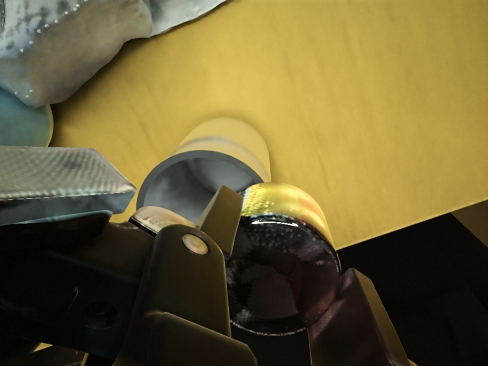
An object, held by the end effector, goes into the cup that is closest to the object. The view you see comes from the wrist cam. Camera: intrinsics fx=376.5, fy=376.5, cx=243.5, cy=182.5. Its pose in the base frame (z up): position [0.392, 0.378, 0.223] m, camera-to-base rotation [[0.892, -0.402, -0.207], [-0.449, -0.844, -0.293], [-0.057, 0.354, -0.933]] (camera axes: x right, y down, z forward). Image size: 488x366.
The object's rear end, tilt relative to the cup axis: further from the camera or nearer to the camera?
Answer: Nearer
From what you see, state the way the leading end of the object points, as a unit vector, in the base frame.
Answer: [-0.02, -0.08, -1.00]
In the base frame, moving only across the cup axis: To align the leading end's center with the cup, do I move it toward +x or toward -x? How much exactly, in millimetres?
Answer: 27 mm -x
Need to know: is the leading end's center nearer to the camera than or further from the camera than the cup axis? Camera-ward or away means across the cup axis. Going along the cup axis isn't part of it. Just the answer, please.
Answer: Nearer
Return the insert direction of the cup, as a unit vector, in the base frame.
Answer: [0.00, 0.00, -1.00]
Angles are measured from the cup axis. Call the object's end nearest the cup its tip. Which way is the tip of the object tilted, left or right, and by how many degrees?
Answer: Right, 2 degrees
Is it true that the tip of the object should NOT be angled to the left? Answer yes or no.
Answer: no
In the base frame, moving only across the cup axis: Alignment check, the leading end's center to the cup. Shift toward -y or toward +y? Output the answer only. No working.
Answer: +y
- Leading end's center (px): [272, 233]
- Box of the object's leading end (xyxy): [219, 181, 327, 281]
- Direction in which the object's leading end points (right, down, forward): [0.07, -0.27, 0.96]
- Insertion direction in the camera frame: [0.06, -0.35, 0.93]
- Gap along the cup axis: 23 mm
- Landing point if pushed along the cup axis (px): [271, 205]
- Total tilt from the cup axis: 5°
